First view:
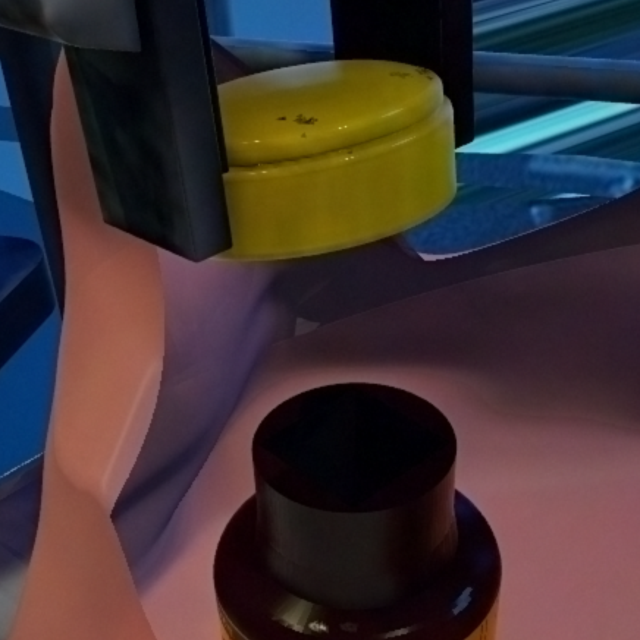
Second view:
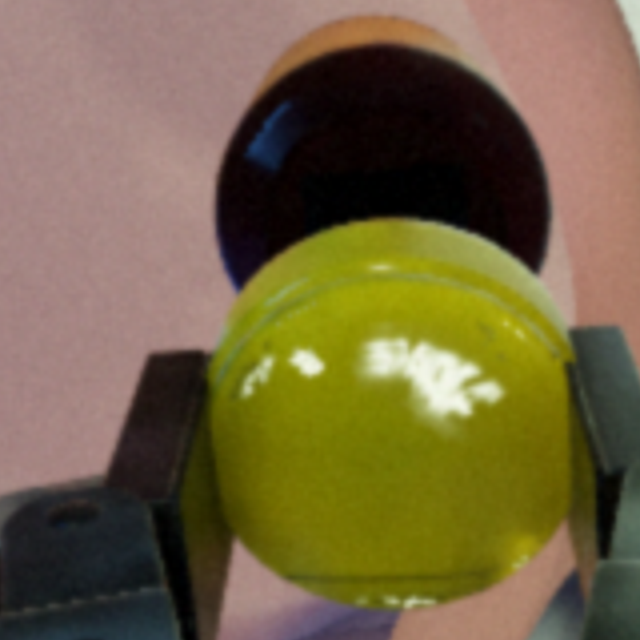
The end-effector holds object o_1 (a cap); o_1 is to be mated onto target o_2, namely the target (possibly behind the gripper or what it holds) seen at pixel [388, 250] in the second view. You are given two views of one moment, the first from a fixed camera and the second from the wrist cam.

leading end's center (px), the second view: (396, 389)
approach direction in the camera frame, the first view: [0.05, 0.74, 0.67]
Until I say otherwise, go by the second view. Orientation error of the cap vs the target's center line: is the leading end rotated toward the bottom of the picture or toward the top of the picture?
up
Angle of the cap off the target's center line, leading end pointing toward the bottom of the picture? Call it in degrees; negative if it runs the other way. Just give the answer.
-13
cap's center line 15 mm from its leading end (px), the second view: (396, 460)
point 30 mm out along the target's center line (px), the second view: (394, 301)
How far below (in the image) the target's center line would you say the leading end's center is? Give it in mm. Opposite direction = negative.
8.3
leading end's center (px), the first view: (310, 207)
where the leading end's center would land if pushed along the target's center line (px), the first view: (320, 418)
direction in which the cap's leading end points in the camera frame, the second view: [-0.08, -0.49, 0.87]
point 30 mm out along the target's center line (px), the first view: (350, 275)
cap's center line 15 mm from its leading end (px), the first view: (292, 96)
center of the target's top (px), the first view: (353, 443)
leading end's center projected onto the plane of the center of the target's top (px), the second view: (389, 312)
